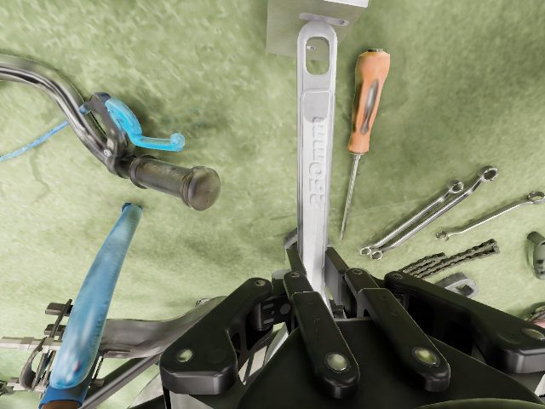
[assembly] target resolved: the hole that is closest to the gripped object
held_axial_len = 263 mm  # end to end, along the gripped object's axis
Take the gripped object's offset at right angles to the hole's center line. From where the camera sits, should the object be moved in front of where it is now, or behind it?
behind
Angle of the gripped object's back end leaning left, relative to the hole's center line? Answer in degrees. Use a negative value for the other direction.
-7.3
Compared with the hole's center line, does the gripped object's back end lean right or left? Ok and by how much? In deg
7.3° right
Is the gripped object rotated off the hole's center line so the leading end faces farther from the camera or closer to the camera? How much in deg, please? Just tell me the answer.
3.4° farther
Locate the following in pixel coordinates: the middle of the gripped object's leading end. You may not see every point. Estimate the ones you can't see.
(317, 21)
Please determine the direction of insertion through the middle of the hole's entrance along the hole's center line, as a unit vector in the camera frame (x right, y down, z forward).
[0.12, -0.97, -0.21]
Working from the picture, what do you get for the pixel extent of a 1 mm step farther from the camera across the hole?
0.9
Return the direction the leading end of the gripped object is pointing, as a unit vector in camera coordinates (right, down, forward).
[0.00, -0.99, -0.14]
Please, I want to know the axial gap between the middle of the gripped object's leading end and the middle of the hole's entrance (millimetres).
4
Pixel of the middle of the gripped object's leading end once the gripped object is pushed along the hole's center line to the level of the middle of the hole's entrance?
(318, 13)
